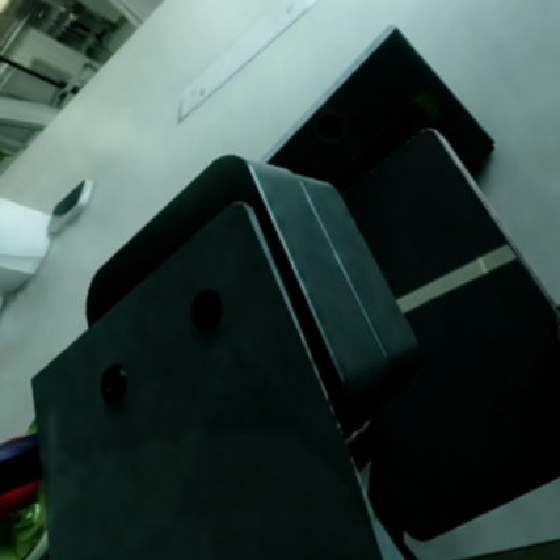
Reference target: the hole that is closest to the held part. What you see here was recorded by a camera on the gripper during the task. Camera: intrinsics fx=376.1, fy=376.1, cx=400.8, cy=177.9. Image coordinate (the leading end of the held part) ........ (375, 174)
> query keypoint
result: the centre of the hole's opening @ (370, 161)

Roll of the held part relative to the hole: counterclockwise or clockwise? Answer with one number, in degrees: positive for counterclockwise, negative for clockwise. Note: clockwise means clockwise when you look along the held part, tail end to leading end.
-1
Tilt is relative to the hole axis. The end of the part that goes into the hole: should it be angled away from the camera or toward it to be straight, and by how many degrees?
Away from the camera, 22°
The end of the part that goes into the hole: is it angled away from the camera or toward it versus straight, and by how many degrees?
Toward the camera, 22°
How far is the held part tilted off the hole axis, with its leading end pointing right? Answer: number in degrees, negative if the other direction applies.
-1
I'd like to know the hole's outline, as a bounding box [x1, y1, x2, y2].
[310, 100, 431, 217]
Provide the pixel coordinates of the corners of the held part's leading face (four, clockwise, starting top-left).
(319, 211), (424, 125), (435, 136), (333, 217)
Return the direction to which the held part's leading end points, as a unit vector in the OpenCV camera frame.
[-0.35, -0.69, 0.63]
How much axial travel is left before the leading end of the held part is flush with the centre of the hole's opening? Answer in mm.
18 mm
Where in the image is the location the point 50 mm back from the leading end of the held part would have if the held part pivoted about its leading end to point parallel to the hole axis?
(395, 223)
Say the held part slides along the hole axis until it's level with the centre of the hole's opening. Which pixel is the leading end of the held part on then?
(370, 161)
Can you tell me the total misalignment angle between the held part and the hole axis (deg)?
22°
